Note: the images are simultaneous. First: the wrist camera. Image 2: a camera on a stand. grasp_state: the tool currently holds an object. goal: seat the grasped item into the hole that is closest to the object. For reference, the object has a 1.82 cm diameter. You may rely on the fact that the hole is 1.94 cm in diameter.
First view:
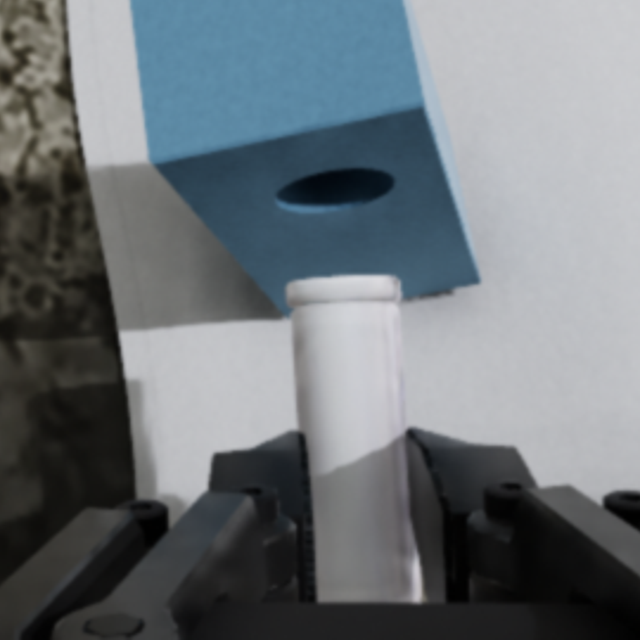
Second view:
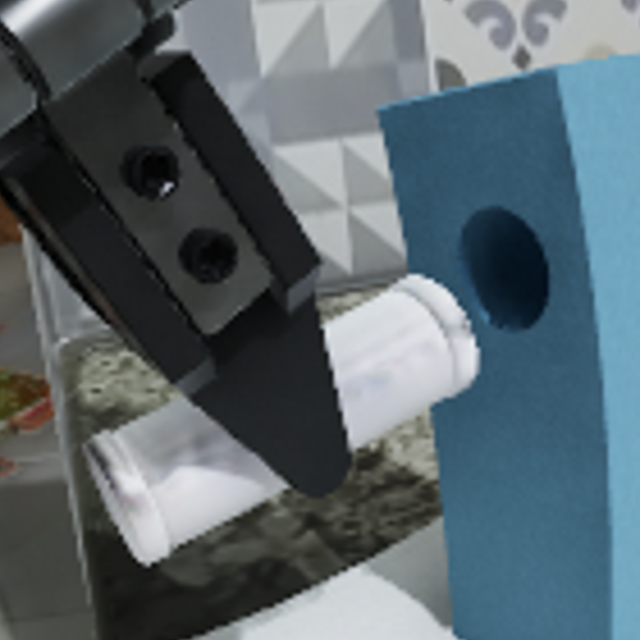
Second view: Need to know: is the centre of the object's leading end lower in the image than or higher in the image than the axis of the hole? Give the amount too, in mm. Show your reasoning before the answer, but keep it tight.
Leading end at [438, 331], hole at [501, 270]
Gap along the axis ≈ 13.0 mm
Pushed straight in, it lands at [498, 308]
Its miss has a component of 34.3 px toward the bottom of the picture
Scale that way ≈ 6.6 px/mm
Offset = 34.3 / 6.6 = 5.2 mm
Answer: 5.2 mm lower
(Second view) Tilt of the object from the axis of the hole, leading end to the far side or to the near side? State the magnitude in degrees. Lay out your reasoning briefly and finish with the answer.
If it were straight, the object would be seen about 51° from end-on
It's seen about 61° from end-on
Its tail end leans 61 - 51 = 10° to the far side, so its leading end points to the near side
Answer: 10° to the near side
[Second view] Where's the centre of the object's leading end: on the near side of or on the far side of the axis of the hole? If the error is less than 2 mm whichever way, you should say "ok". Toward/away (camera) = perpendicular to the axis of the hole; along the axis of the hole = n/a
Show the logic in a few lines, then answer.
The second view: leading end at [438, 331], hole at [501, 270]
The first view: leading end at [342, 280], hole at [334, 191]
Let g be the gap along the axis, d the offset away from the second view's camera, and s the offset downward in the second view
s ≈ 5.2 mm
In the second view it looks 11.6 mm out along the axis: 0.71 g + 0.7 d - 0.02 s = 11.6
In the first view it looks -1.3 mm across the axis (right is positive): -0.92 d + 0.38 s = -1.3
Solving: g = 13.0 mm, d = 3.6 mm
Answer: Far side
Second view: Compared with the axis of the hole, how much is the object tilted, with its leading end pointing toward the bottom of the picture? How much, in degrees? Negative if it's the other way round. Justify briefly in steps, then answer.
Leading end at [438, 331]
50 mm back along its center line: [133, 494]
If it were straight, that would be at [128, 441]
The difference has a component of 55.3 px toward the bottom of the picture
At about 7.94 px/mm, that's 55.3 / 7.94 = 7.0 mm
Its tail end leans asin(7.0 / 50) = 8° that way, so its leading end points toward the top of the picture
Answer: -8
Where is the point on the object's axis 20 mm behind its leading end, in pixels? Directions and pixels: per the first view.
[351, 408]
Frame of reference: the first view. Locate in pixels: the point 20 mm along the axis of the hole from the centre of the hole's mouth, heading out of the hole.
[355, 312]
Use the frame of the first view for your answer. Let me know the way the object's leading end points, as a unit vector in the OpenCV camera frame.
[-0.04, -0.97, 0.23]
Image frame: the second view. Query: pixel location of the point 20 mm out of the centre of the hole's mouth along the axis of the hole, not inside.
[405, 304]
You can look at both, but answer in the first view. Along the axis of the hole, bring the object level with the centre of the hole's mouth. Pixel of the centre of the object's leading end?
[328, 204]
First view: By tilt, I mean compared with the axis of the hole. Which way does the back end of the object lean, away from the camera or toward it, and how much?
Away from the camera, 11 degrees.
